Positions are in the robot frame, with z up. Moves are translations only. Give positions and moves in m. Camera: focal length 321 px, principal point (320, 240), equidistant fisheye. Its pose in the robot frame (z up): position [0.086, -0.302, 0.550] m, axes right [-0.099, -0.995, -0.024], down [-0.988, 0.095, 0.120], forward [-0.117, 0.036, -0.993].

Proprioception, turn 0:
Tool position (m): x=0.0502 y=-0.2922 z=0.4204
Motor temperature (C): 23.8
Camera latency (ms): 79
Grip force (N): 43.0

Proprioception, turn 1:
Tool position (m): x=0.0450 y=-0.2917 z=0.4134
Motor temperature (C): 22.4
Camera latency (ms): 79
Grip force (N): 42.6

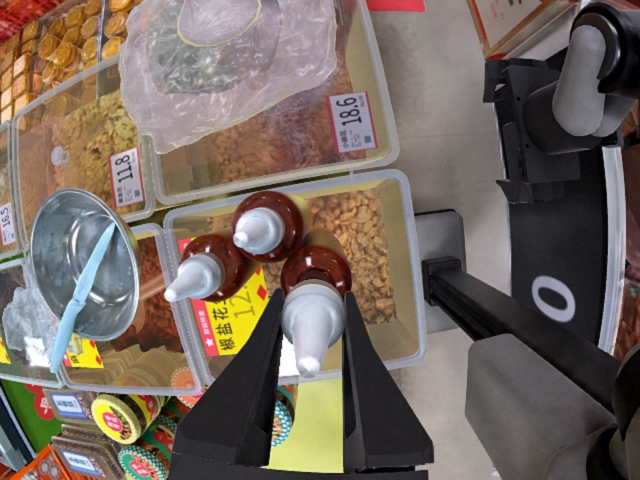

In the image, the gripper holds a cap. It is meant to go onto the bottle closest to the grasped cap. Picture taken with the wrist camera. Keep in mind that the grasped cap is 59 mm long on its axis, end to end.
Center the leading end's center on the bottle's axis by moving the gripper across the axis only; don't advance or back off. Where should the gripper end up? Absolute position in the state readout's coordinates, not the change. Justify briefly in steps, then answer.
Now at x=0.0450 y=-0.2917 z=0.4134
Move by x=-0.0050 y=0.0019 z=0.0000
x: 0.0450 - 0.0050 = 0.0400
y: -0.2917 + 0.0019 = -0.2898
z: 0.4134 + 0.0000 = 0.4134
Answer: x=0.0400 y=-0.2898 z=0.4134

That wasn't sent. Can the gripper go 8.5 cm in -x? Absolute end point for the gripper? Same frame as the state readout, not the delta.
x=-0.0400 y=-0.2917 z=0.4134
